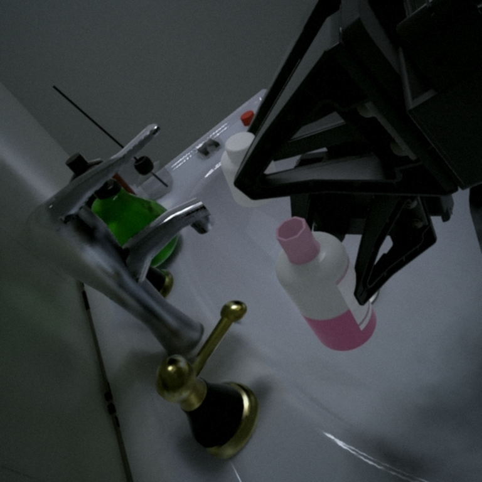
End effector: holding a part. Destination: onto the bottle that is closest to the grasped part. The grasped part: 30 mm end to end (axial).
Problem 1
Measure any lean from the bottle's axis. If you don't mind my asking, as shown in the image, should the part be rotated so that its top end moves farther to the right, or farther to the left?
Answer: Its top end should move 9.4° farther to the left.
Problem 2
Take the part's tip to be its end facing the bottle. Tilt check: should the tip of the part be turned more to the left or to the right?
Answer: right
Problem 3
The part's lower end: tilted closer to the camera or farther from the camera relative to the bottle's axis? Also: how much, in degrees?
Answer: 10.0° farther
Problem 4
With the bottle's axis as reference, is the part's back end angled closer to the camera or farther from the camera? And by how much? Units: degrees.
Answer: 10.0° closer
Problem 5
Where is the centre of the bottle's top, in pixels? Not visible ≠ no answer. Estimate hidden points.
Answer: (290,228)
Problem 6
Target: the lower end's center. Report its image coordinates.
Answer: (256,189)
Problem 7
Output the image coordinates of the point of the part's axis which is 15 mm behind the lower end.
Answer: (248,166)
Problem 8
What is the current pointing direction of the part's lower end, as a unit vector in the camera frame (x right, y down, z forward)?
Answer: [0.27, 0.62, 0.73]
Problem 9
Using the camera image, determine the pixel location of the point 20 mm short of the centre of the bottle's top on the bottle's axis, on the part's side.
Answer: (275,202)
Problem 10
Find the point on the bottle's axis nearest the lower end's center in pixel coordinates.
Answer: (264,183)
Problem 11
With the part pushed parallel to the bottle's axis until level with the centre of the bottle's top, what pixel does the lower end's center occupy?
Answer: (283,234)
